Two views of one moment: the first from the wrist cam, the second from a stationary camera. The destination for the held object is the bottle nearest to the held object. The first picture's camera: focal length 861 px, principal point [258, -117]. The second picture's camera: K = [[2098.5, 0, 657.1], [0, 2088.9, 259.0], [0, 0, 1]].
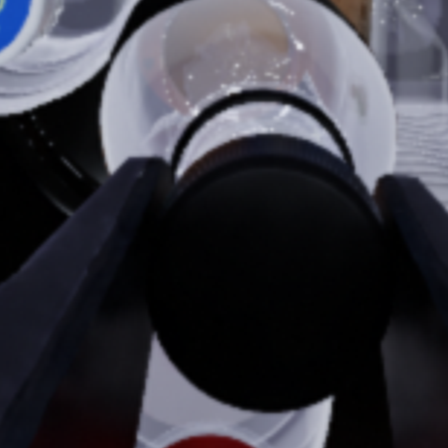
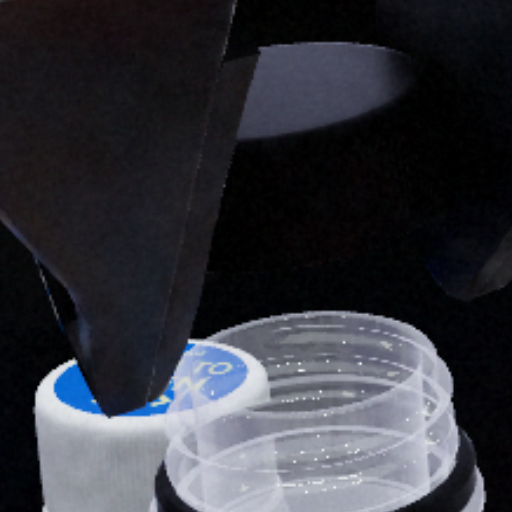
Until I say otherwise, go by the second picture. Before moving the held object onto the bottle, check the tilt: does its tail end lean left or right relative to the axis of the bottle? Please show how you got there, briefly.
Leading end at [286, 207]
10 mm back along its center line: [270, 105]
If it were straight, that would be at [277, 104]
The difference has a component of 7.4 px left
At about 11.26 px/mm, that's 7.4 / 11.26 = 0.7 mm
Its tail end leans asin(0.7 / 10) = 4° that way, so its leading end points right
=> left

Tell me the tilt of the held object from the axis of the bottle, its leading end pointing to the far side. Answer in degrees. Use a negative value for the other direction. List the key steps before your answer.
If it were straight, the held object would be seen about 70° from end-on
It's seen about 69° from end-on
Its tail end leans 70 - 69 = 1° to the near side, so its leading end points to the far side
=> +1

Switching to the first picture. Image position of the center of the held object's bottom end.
[269, 250]

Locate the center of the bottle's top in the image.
[266, 210]

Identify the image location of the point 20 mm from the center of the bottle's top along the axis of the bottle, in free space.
[276, 264]

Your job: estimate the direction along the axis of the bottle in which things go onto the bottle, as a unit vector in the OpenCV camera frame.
[-0.06, 0.05, 1.00]

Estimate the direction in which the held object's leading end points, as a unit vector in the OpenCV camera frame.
[0.01, 0.06, 1.00]

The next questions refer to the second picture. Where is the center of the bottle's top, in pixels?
[306, 360]

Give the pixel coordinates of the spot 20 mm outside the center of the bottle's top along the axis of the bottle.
[288, 162]

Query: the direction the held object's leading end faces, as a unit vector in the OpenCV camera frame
[0.08, 0.91, 0.40]

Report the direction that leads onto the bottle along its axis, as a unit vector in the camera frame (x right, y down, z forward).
[0.02, 0.93, 0.37]

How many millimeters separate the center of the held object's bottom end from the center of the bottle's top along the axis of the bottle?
15.7 mm

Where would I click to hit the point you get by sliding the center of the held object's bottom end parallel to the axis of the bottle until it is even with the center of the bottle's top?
[300, 361]

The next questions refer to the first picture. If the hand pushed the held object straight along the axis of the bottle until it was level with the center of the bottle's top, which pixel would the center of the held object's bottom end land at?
[262, 210]

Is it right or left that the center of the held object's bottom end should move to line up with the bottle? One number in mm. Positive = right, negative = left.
+0.5

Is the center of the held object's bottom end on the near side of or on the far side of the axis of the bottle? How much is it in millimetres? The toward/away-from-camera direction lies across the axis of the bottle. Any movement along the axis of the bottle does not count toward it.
0.2 mm to the near side
